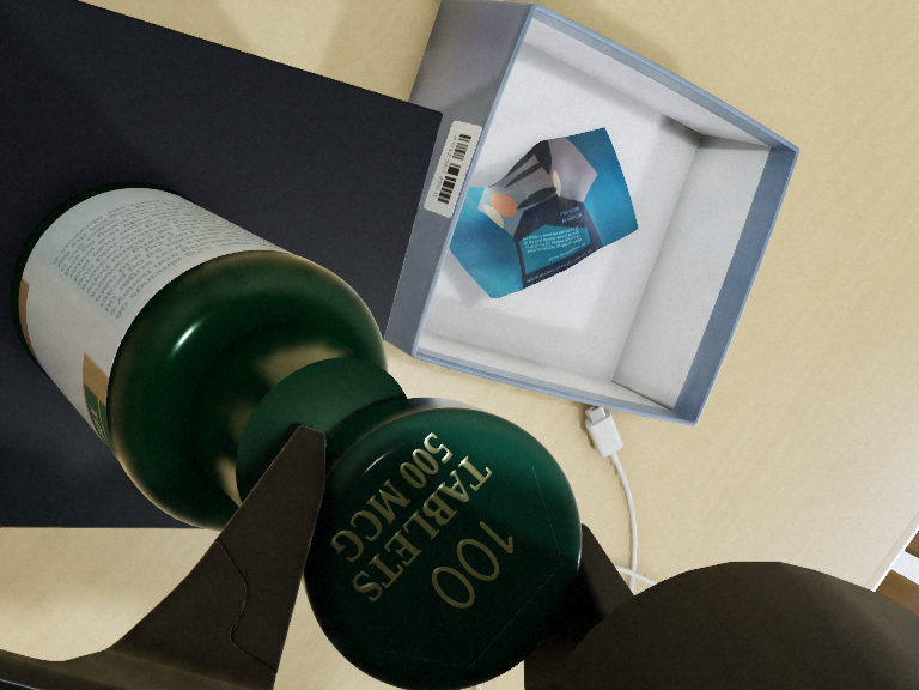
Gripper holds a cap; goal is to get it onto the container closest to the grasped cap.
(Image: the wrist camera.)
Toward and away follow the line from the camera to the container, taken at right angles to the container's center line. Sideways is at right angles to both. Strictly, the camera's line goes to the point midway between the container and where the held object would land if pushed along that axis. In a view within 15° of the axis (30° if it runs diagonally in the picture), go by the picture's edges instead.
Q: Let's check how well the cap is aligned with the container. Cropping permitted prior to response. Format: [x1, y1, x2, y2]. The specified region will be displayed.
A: [160, 130, 720, 690]
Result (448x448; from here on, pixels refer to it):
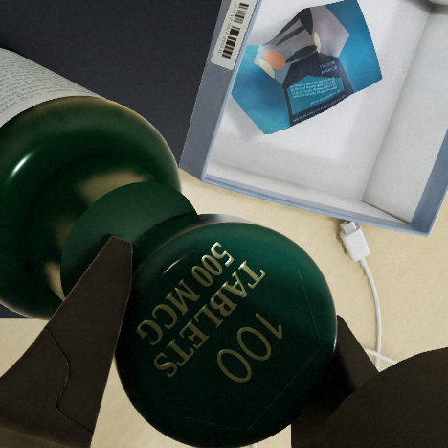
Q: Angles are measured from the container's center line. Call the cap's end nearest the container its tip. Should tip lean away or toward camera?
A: toward
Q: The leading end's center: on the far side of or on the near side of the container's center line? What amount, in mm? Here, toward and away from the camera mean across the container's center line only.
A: 12 mm to the far side
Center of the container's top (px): (134, 257)
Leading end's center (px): (208, 315)
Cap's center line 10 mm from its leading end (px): (221, 328)
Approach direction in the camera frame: [-0.56, -0.29, 0.78]
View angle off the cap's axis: 19°
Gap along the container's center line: 14 mm
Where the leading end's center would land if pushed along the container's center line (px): (172, 287)
